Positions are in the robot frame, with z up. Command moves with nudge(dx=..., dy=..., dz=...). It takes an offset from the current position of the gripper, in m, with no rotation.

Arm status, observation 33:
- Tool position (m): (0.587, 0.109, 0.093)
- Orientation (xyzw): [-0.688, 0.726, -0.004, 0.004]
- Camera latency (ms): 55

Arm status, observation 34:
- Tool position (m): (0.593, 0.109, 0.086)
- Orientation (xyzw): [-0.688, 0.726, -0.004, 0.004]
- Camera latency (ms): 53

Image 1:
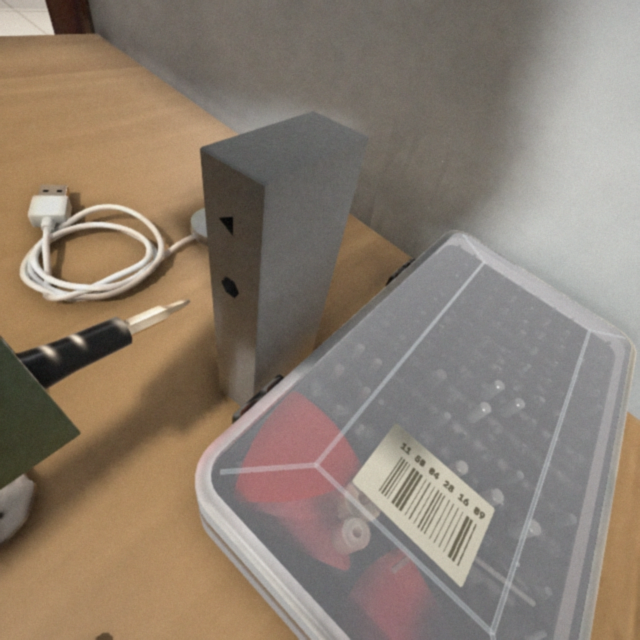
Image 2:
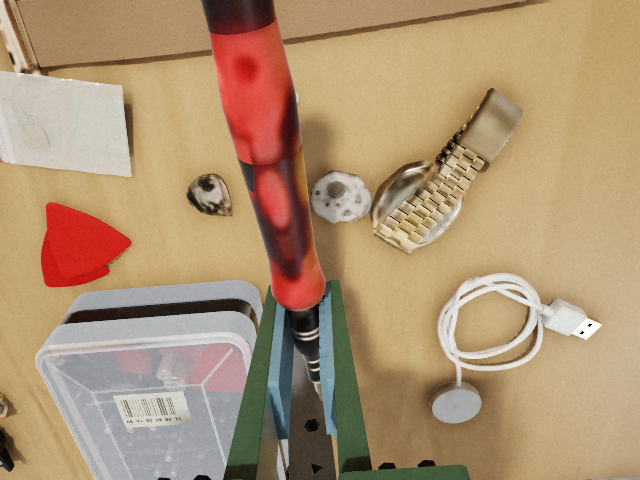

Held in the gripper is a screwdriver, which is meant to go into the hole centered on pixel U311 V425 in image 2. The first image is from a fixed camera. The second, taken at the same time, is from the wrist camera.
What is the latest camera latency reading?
53 ms

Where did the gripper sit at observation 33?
(0.587, 0.109, 0.093)

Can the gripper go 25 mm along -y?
nudge(dx=0.000, dy=-0.025, dz=0.000)
